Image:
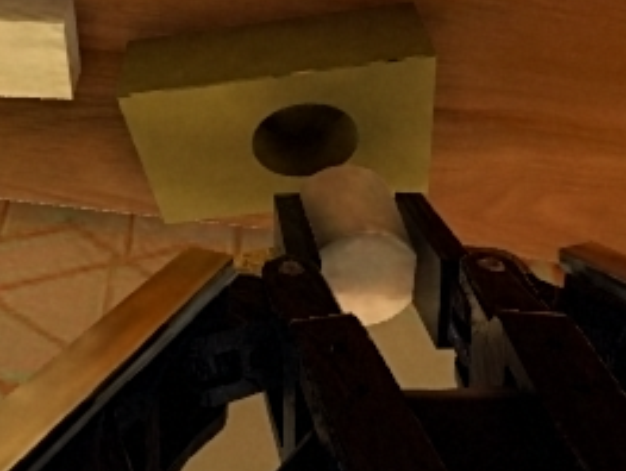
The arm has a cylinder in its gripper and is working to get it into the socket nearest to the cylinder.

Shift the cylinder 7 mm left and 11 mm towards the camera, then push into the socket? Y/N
No. Tilt the cylinder's back end 3° left and 17° away from the camera, pivoting on its leading end. Then make that move, and guide it straight in.

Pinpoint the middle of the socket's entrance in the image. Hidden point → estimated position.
(305, 142)

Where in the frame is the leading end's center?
(342, 207)

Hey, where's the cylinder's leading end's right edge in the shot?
(392, 198)

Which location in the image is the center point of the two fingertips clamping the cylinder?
(346, 226)

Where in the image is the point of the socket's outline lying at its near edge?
(298, 103)

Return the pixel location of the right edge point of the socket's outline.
(359, 134)

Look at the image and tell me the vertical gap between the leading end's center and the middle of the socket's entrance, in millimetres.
17 mm

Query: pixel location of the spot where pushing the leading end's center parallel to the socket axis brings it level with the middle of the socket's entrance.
(334, 162)

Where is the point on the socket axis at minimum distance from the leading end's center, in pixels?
(311, 186)

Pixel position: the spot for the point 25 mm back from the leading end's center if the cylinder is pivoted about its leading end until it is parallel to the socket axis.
(358, 288)

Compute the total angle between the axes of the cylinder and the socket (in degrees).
17°
